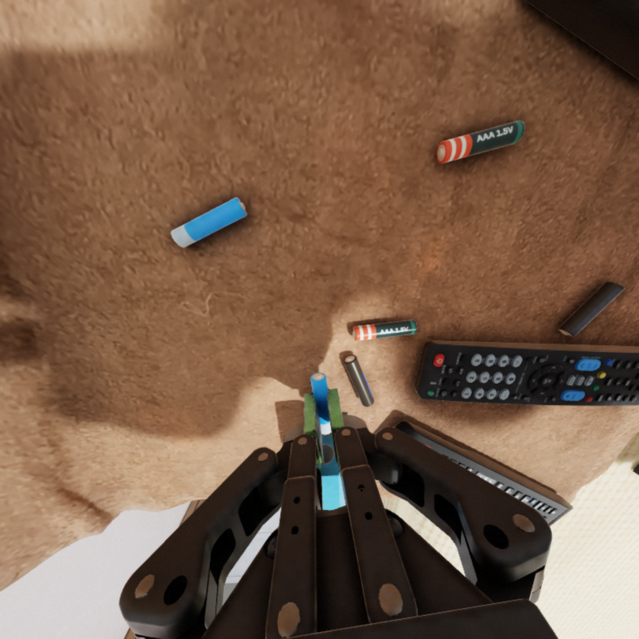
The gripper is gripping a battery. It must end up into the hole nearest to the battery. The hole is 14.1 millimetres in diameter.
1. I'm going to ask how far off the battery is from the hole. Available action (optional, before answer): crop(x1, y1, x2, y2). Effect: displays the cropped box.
crop(280, 370, 400, 490)
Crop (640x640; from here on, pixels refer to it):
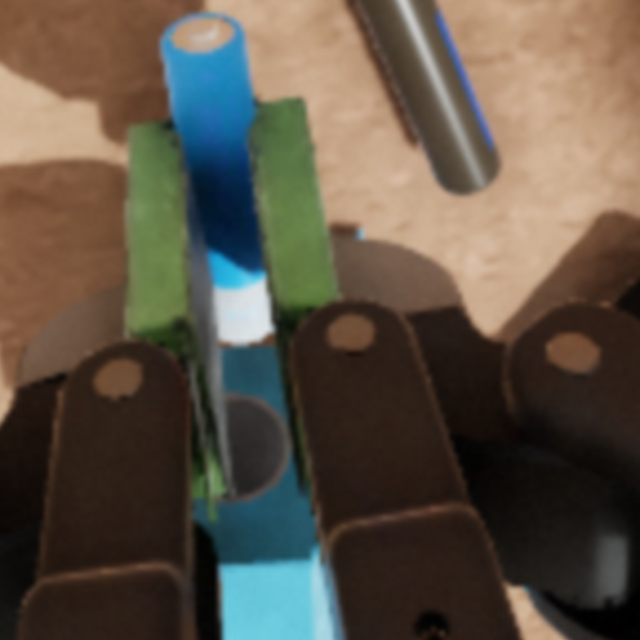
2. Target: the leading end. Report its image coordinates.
(243, 314)
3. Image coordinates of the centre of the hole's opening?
(229, 445)
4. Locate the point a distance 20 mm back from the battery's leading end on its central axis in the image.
(225, 190)
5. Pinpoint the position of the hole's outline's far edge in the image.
(227, 398)
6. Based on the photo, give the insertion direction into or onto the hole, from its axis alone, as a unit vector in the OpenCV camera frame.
[0.06, 0.94, 0.33]
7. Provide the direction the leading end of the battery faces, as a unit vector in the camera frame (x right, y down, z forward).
[0.13, 0.94, 0.30]
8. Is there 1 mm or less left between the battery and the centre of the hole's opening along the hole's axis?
No
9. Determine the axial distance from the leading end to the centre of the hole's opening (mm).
10.8 mm
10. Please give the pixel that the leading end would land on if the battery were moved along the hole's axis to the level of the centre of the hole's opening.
(247, 376)
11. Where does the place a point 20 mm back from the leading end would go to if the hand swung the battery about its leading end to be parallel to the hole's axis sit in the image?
(235, 192)
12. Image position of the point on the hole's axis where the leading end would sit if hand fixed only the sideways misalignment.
(225, 381)
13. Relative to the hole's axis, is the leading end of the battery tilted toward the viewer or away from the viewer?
Toward
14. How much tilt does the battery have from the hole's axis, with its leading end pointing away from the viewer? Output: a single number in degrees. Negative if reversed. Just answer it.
-1.6
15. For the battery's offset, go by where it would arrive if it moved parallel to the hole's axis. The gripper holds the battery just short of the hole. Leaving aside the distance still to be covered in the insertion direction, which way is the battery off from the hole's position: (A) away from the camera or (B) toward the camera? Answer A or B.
A
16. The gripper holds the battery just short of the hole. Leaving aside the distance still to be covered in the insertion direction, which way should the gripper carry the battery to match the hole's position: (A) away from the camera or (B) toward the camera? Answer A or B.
B
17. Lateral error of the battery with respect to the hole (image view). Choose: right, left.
Right
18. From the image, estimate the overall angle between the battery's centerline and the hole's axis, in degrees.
4.1°
